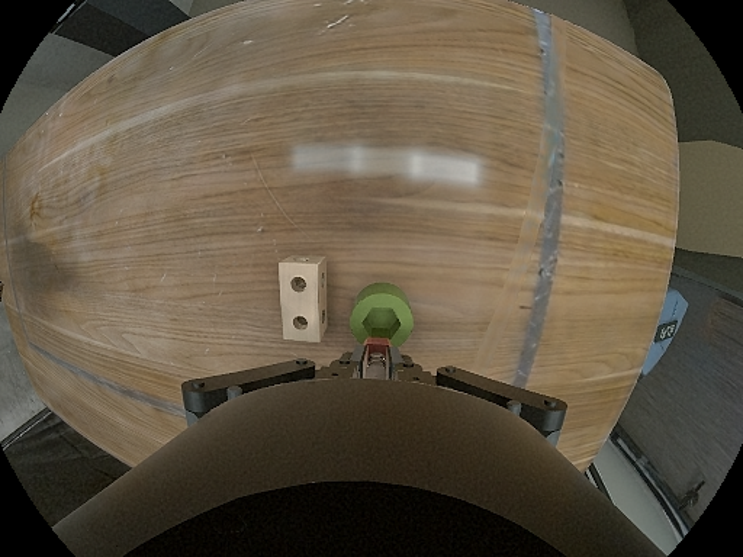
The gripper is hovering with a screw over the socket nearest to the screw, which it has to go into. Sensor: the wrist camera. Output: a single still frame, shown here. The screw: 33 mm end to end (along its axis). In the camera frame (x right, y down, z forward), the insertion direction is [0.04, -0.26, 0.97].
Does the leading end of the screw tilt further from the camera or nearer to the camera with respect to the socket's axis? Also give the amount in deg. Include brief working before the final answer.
If it were straight, the screw would be seen about 30° from end-on
It's seen about 23° from end-on
Its tail end leans 30 - 23 = 7° nearer to the camera, so its leading end points further from the camera
Answer: 7° further

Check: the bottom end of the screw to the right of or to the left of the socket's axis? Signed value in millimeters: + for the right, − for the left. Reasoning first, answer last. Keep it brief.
Leading end at (376,353), socket at (381,323)
Gap along the axis ≈ 22.8 mm
Pushed straight in, it lands at (377,337)
Its miss has a component of 3.5 px to the left
Scale that way ≈ 1.37 px/mm
Offset = 3.5 / 1.37 = 2.6 mm
Answer: -2.6

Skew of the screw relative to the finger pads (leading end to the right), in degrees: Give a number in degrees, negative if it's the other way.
0

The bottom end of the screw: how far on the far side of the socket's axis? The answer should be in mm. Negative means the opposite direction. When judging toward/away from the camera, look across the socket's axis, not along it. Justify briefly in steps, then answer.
Leading end at (376,353), socket at (381,323)
Gap along the axis ≈ 22.8 mm
Pushed straight in, it lands at (377,337)
Its miss has a component of 14.0 px further from the camera
Scale that way ≈ 1.23 px/mm
Offset = 14.0 / 1.23 = 11.4 mm
Answer: 11.4

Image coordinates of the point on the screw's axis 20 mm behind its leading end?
(376,366)

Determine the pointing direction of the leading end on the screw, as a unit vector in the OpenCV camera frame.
[0.04, -0.13, 0.99]
